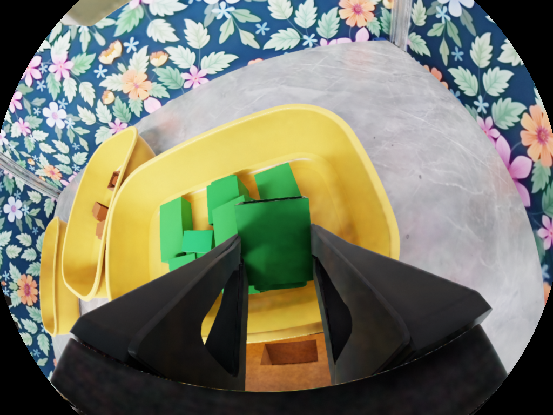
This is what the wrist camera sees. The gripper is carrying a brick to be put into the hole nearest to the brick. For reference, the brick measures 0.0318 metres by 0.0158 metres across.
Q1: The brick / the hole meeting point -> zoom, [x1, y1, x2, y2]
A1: [100, 125, 390, 415]
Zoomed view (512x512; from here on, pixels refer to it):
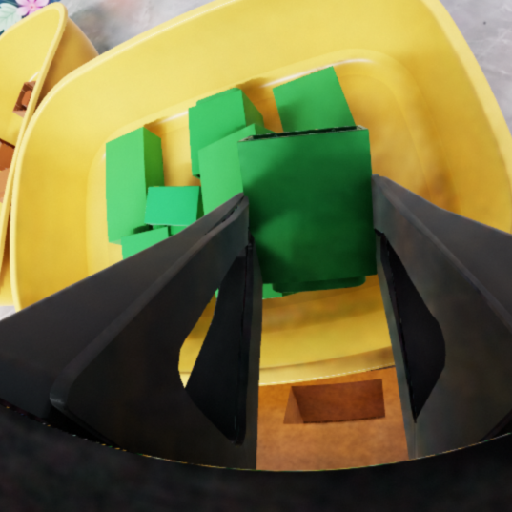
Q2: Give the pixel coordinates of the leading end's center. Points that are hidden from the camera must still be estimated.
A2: (318, 281)
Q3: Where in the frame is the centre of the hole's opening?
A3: (334, 402)
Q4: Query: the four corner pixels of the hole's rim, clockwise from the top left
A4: (290, 386), (381, 378), (385, 417), (282, 424)
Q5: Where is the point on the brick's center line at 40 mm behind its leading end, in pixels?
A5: (304, 144)
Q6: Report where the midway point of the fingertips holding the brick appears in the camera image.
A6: (310, 206)
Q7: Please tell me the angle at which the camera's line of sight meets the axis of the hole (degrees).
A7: 40.8°
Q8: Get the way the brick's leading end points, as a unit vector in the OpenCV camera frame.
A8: [0.10, 0.99, 0.12]
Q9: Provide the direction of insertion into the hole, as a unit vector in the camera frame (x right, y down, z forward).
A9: [0.19, 0.97, 0.13]
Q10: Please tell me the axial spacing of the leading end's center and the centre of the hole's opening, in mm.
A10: 57.2 mm
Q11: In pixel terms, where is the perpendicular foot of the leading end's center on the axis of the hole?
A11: (304, 279)
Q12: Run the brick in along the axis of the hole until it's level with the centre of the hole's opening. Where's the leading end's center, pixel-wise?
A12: (346, 405)
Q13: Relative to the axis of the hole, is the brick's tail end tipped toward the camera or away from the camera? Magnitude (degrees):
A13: 0.0°
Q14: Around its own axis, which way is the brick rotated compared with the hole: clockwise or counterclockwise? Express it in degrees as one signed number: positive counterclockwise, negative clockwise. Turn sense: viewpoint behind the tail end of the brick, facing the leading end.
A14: 4.7
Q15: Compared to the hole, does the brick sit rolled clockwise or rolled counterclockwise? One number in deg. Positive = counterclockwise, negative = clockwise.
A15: 4.7
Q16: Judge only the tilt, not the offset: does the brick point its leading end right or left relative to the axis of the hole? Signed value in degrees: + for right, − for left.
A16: -5.1
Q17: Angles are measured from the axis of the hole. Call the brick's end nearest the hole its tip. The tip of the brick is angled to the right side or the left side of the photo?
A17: It is angled to the left side.
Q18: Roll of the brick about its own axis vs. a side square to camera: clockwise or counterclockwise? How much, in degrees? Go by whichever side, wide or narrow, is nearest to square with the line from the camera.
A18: Clockwise, 2.7°
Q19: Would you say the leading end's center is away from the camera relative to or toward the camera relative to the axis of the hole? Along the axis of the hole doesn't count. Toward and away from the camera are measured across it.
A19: Toward
